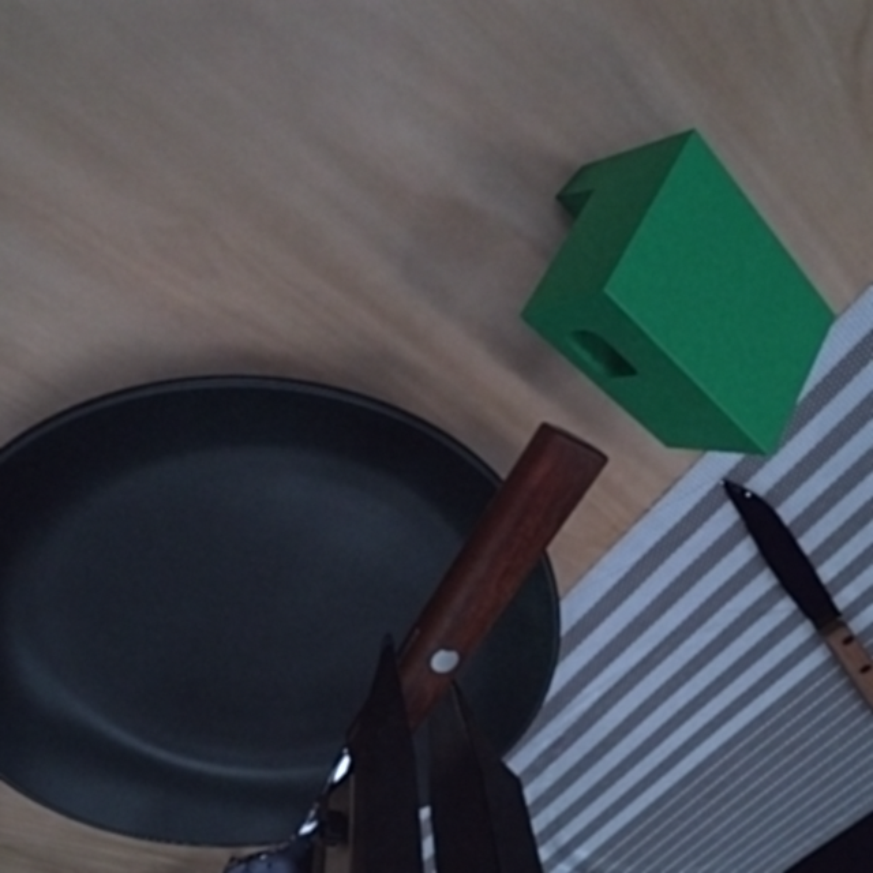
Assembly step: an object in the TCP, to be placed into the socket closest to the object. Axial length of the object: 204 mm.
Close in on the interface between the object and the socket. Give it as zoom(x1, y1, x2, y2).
zoom(300, 290, 750, 740)
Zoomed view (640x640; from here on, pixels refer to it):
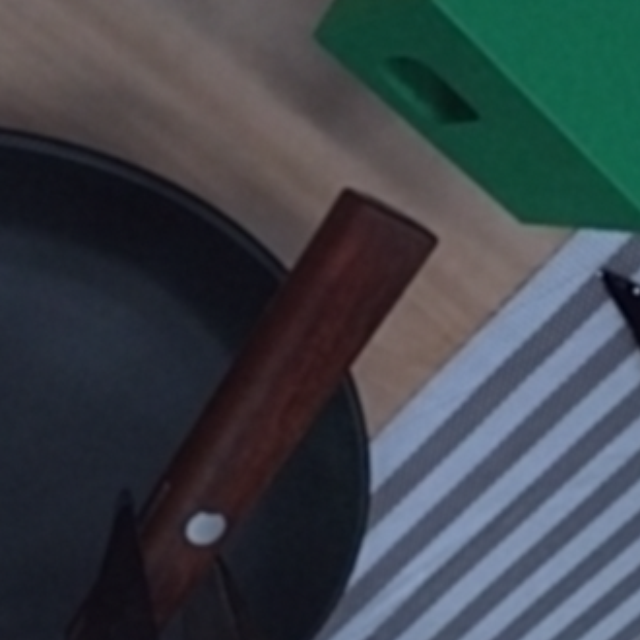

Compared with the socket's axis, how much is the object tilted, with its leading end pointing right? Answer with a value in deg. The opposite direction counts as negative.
5

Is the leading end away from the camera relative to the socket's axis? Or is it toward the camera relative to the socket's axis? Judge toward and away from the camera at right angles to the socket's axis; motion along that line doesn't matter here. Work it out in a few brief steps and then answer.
Leading end at [392, 206], socket at [424, 91]
Gap along the axis ≈ 19.2 mm
Pushed straight in, it lands at [445, 107]
Its miss has a component of 5.8 px away from the camera
Scale that way ≈ 2.93 px/mm
Offset = 5.8 / 2.93 = 2.0 mm
Final answer: Away

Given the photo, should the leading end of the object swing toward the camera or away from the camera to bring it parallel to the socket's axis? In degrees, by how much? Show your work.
If it were straight, the object would be seen about 72° from end-on
It's seen about 92° from end-on
Its tail end leans 92 - 72 = 20° away from the camera, so its leading end points toward the camera
Final answer: Away, 20 degrees
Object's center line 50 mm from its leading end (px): [229, 451]
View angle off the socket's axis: 63 degrees
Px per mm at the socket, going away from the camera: 3.0
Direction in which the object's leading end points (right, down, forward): [0.51, -0.84, -0.18]
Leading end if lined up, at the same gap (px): [370, 190]
